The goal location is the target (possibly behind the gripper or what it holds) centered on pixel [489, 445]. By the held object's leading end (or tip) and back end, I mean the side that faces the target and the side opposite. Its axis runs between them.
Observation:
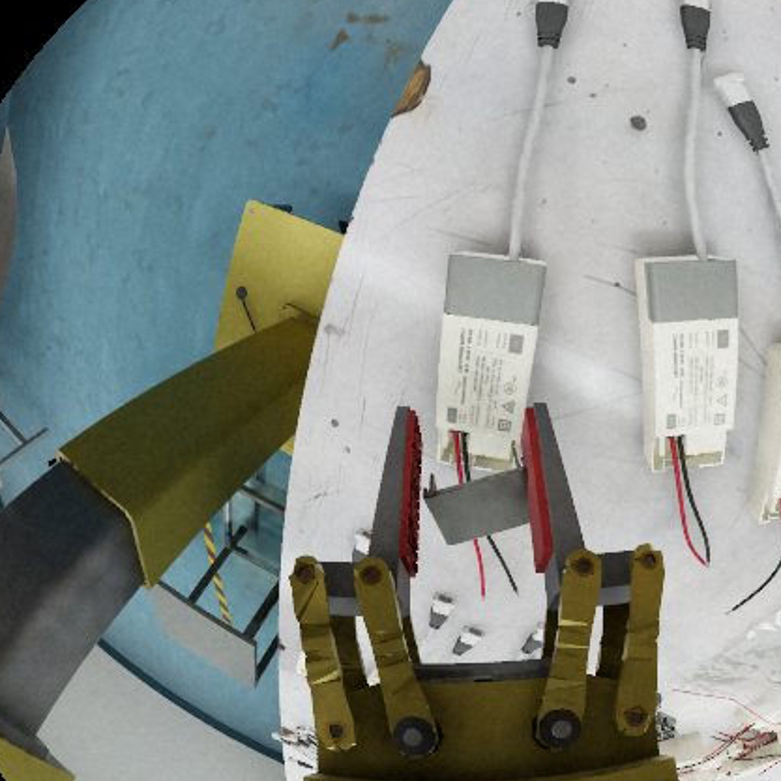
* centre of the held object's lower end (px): (481, 482)
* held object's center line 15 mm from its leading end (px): (482, 504)
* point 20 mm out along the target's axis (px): (484, 468)
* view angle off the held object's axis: 33°
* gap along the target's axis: 30.8 mm
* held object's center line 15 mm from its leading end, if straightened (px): (475, 505)
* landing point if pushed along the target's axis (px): (490, 445)
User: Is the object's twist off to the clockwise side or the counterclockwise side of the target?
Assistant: counterclockwise
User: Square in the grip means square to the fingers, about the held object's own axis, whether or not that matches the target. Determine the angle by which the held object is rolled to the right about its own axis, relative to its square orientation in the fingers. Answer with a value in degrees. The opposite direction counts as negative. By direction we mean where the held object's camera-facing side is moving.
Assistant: -18
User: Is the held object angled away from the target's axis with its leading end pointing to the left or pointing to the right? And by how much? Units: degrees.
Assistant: left, 9°
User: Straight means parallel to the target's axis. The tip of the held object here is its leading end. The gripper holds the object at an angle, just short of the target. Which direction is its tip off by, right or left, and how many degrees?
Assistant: Left, 9 degrees
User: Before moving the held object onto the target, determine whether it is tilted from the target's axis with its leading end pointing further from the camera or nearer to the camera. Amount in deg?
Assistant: further, 4°
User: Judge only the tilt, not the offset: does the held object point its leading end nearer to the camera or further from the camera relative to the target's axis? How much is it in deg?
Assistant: further, 4°
